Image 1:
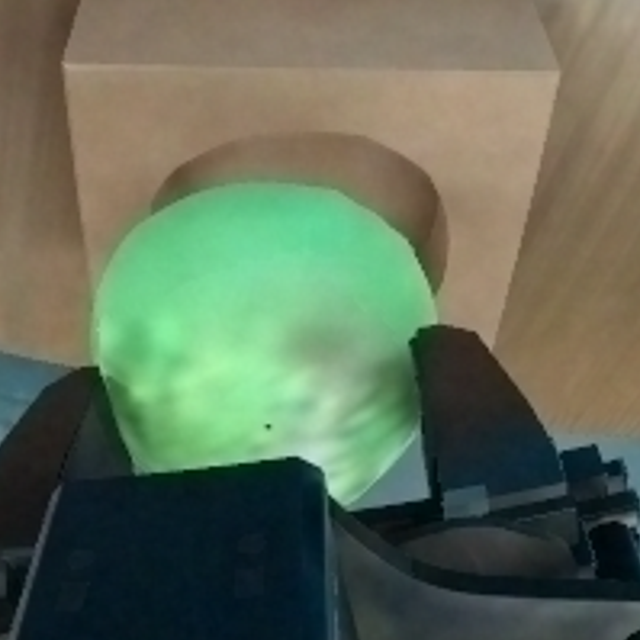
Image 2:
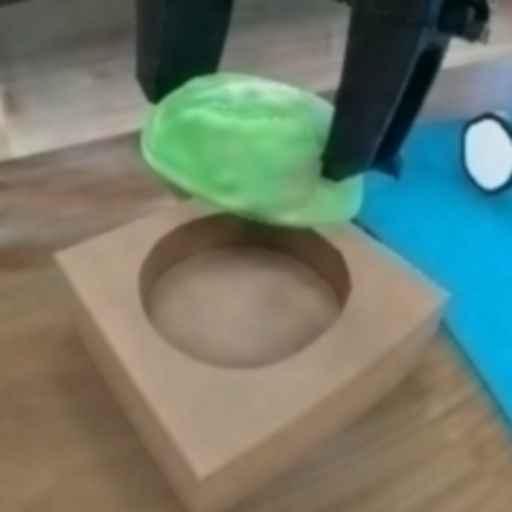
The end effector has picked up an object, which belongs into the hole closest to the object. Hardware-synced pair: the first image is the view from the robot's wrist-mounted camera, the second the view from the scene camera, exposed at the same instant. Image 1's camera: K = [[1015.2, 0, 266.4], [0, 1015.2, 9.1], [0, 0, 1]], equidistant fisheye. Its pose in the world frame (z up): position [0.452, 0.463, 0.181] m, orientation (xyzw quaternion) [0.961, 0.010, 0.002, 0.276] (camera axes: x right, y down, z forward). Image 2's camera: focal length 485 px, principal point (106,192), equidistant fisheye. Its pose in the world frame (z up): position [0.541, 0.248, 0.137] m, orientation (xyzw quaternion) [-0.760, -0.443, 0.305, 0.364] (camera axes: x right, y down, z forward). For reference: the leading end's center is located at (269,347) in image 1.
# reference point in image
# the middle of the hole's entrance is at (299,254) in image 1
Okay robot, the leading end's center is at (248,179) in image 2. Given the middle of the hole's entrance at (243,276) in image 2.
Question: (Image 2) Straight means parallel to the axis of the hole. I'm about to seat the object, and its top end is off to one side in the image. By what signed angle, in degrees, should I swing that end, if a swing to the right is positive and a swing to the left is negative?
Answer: -16°
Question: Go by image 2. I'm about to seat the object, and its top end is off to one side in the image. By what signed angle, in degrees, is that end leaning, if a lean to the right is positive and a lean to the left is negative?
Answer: 16°
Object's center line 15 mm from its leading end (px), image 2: (264,127)
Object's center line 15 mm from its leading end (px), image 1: (266,388)
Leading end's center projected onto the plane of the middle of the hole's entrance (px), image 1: (269,235)
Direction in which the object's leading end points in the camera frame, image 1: [0.03, -0.15, 0.99]
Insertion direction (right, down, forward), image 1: [0.00, -0.53, 0.85]
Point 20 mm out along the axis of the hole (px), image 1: (302,329)
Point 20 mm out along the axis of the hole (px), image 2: (246,223)
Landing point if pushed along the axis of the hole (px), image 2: (245,257)
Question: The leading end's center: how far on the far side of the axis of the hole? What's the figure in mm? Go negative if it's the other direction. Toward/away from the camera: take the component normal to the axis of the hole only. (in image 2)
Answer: 8.3
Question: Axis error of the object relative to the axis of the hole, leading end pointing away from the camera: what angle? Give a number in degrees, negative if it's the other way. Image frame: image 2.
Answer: -17
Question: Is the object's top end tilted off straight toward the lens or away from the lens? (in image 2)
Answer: Away from the lens, 17 degrees.
